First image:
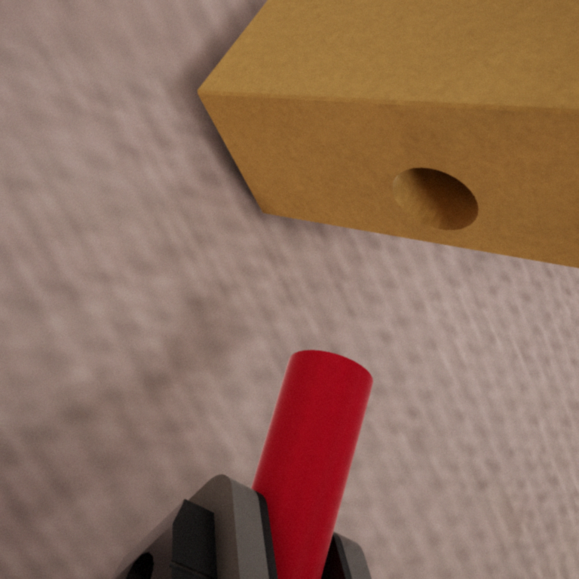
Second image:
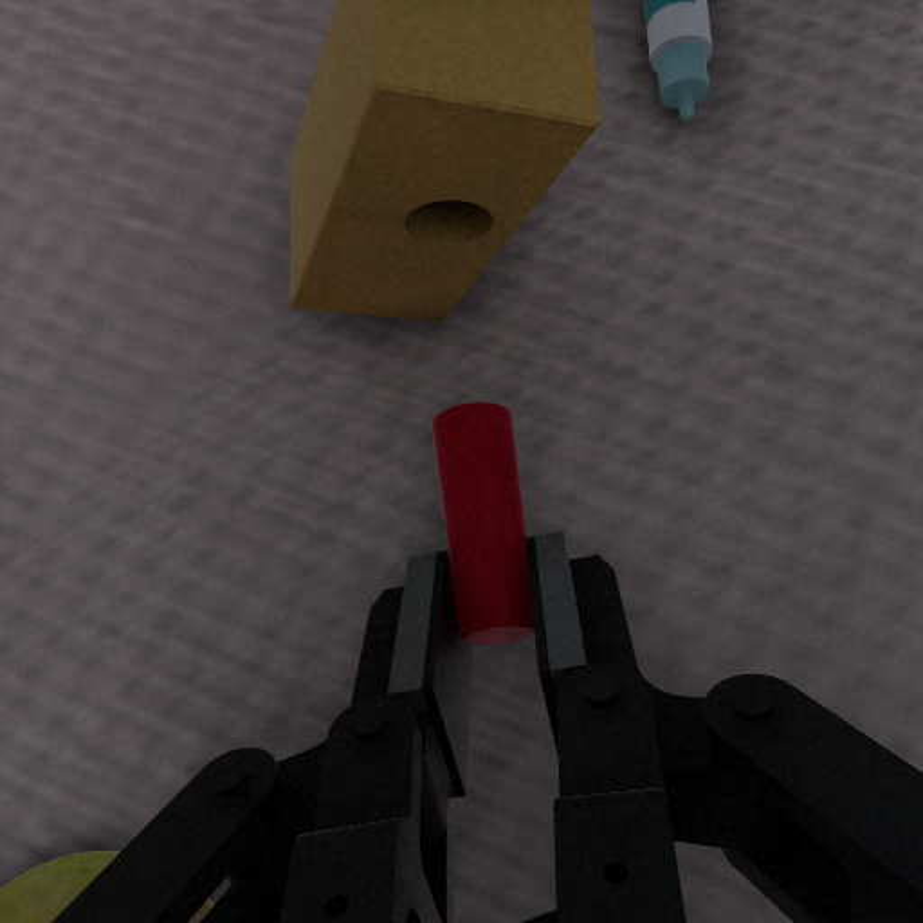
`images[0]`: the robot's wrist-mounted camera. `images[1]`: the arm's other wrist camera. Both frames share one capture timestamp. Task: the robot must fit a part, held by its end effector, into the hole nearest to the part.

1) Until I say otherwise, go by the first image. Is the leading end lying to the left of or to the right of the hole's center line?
Left

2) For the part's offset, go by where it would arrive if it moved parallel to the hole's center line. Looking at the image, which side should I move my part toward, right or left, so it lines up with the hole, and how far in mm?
Right, 2.7 mm
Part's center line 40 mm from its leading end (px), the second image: (499, 634)
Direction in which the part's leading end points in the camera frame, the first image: [0.28, -0.82, 0.51]
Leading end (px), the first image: (330, 372)

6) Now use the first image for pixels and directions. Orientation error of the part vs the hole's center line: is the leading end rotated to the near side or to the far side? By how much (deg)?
Far side, 5°

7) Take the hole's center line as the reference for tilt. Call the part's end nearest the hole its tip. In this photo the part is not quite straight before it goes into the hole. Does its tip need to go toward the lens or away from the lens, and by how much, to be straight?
Toward the lens, 5°
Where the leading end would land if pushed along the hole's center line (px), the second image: (463, 240)

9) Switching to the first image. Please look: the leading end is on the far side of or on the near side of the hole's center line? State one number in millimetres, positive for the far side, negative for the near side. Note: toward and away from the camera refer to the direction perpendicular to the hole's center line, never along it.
+6.9

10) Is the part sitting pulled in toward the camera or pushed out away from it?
Pushed out away from the camera, 6.9 mm.
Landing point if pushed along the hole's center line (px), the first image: (411, 213)
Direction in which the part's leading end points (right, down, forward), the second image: [-0.11, -0.90, 0.42]
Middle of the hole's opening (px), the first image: (434, 200)
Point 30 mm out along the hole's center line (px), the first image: (368, 332)
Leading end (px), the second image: (472, 422)
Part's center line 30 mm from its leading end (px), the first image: (280, 550)
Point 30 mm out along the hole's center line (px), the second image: (455, 374)
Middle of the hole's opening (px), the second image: (448, 223)

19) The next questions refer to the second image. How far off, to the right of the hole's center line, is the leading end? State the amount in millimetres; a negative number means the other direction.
+2.7

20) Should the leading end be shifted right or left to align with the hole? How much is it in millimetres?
Left, 2.7 mm
